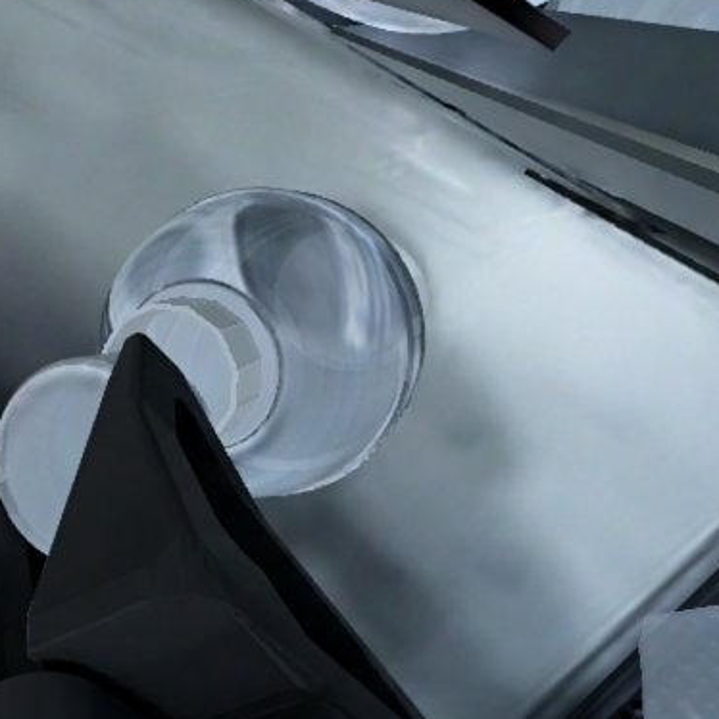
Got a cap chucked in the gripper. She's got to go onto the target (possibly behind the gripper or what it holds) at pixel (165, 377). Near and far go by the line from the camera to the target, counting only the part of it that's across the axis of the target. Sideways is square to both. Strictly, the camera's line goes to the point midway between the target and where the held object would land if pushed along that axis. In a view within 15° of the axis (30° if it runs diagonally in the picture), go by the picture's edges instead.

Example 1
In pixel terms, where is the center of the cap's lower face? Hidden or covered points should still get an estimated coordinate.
(122, 450)
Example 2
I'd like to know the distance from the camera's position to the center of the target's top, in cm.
19.3 cm
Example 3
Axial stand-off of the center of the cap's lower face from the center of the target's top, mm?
24 mm
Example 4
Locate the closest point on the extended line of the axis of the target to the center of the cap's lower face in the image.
(119, 396)
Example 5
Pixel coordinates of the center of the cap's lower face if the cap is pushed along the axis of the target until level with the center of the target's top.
(168, 426)
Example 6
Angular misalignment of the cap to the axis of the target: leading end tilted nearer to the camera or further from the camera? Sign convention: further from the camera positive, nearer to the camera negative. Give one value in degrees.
7
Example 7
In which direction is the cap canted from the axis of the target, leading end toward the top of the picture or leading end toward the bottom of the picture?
down
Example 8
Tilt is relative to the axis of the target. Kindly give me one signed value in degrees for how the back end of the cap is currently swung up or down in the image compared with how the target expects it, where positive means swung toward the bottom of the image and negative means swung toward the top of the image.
-8°
